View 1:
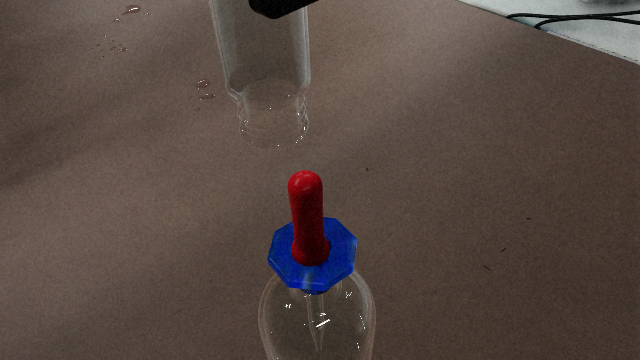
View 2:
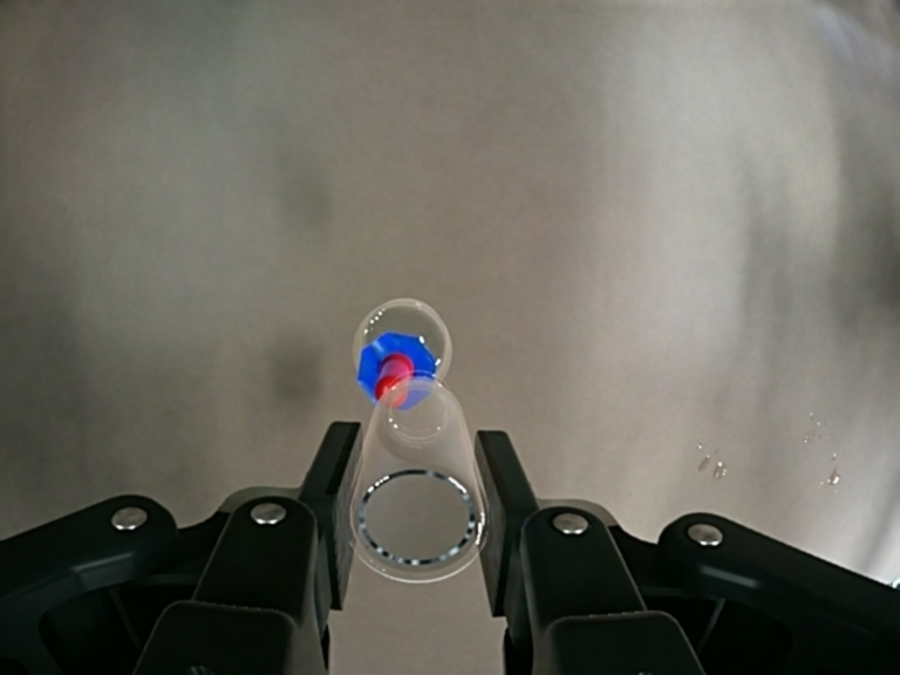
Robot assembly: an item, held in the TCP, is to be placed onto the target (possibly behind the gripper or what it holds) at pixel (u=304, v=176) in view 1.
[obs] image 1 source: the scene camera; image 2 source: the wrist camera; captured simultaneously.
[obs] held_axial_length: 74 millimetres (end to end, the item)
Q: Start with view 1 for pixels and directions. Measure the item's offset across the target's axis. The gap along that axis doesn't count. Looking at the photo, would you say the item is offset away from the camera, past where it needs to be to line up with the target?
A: Yes
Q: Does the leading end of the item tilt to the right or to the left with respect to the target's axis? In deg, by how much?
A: 0°
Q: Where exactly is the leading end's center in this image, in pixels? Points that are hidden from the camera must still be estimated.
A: (274, 128)
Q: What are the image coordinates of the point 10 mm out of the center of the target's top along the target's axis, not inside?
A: (302, 154)
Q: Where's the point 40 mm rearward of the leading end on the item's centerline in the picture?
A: (260, 15)
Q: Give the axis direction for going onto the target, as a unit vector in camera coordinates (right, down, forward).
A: [0.04, 0.71, 0.70]
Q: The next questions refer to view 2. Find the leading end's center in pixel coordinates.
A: (418, 404)
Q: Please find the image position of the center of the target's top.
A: (389, 395)
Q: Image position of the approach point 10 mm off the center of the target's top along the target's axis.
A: (387, 403)
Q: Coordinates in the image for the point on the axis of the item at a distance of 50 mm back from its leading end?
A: (417, 471)
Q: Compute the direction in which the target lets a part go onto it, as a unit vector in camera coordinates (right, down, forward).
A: [-0.06, -0.16, 0.99]
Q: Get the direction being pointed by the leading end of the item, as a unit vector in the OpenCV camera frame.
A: [-0.06, -0.16, 0.99]
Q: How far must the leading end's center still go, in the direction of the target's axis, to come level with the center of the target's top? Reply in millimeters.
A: 17 mm
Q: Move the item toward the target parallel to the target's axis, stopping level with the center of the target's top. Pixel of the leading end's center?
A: (418, 390)
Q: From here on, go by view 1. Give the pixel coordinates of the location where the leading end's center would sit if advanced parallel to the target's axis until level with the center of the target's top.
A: (279, 165)
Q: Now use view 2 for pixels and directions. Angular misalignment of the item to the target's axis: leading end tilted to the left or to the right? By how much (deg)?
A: 0°
